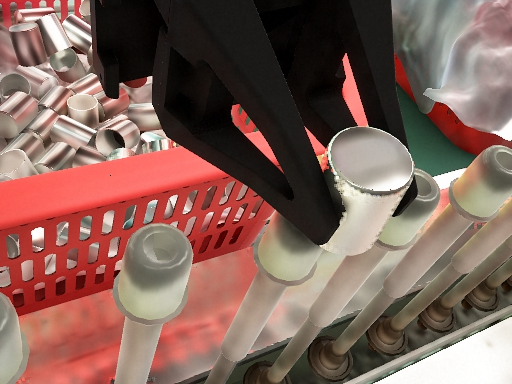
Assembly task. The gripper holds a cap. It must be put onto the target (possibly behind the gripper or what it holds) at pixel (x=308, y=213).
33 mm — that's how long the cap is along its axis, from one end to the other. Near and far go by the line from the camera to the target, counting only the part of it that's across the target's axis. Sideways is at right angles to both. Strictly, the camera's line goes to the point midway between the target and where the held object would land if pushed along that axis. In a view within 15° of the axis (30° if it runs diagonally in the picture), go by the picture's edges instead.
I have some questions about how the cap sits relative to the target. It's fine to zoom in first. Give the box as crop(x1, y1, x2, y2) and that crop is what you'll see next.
crop(270, 140, 450, 320)
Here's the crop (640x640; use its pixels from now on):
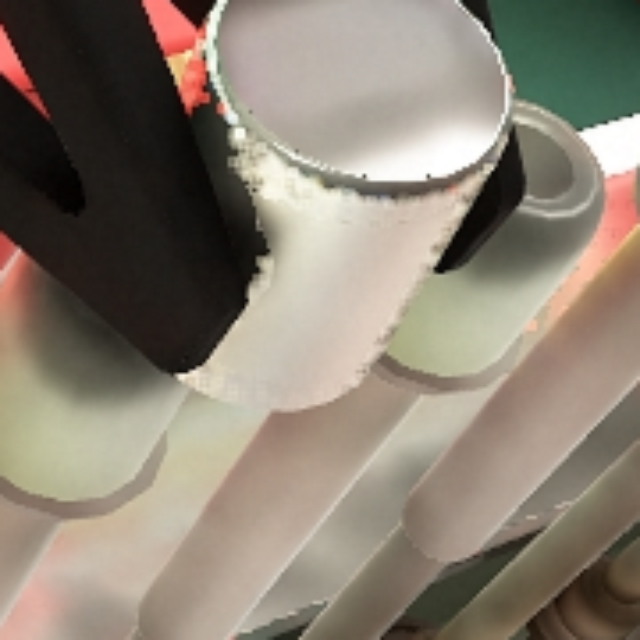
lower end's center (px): (252, 289)
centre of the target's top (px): (137, 261)
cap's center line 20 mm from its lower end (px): (317, 156)
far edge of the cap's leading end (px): (302, 195)
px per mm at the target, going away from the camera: 8.0
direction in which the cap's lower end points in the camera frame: [-0.15, 0.60, 0.79]
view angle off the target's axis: 42°
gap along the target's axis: 4.0 mm
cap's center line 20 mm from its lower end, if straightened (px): (337, 149)
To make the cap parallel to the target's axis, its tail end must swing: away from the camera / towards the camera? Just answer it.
away
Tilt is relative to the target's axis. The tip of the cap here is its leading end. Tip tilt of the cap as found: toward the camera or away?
As found, the tip is tilted 5° away from the camera.
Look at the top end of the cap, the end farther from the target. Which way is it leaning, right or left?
Left
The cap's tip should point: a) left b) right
a
